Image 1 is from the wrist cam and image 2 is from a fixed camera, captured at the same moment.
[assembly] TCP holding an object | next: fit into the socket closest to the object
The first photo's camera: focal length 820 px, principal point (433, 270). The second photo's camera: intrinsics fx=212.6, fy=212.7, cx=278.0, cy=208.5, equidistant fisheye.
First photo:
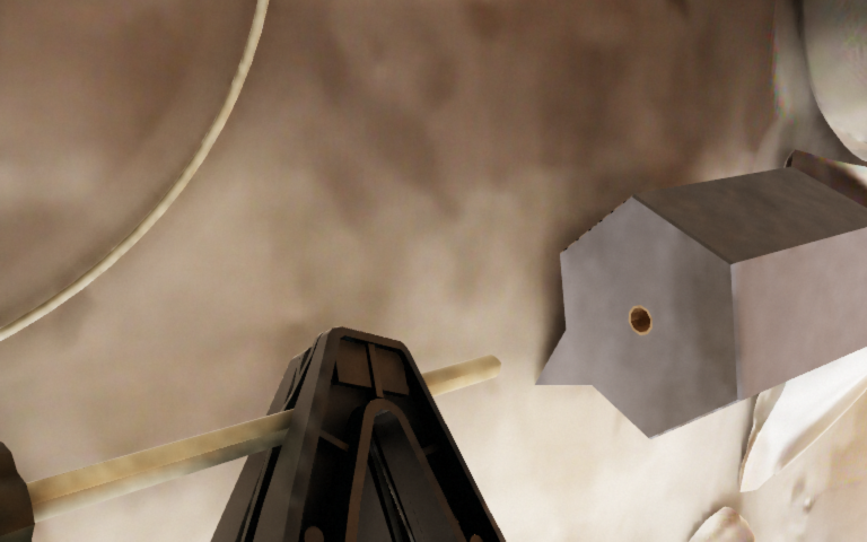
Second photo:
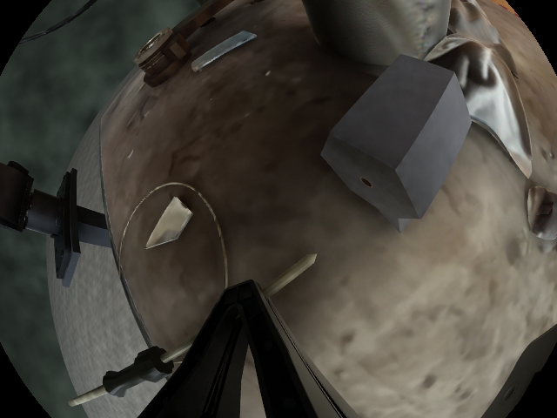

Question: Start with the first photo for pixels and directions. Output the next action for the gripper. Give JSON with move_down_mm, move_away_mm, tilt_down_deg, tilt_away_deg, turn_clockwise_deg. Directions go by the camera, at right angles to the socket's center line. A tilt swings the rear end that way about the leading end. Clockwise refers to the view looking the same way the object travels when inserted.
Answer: {"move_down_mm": -0.1, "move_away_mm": -4.1, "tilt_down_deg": 0, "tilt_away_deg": 15, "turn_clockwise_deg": 0}
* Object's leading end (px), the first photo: (501, 362)
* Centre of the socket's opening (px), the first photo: (640, 320)
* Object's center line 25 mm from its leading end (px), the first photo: (399, 392)
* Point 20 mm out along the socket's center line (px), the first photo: (562, 343)
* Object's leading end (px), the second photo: (317, 253)
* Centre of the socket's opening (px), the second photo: (366, 182)
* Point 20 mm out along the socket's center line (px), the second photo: (331, 225)
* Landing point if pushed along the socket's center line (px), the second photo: (370, 189)
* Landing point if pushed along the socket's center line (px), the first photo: (625, 325)
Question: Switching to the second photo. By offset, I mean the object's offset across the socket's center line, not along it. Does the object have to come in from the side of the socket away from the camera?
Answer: Yes
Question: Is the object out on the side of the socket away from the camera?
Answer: Yes
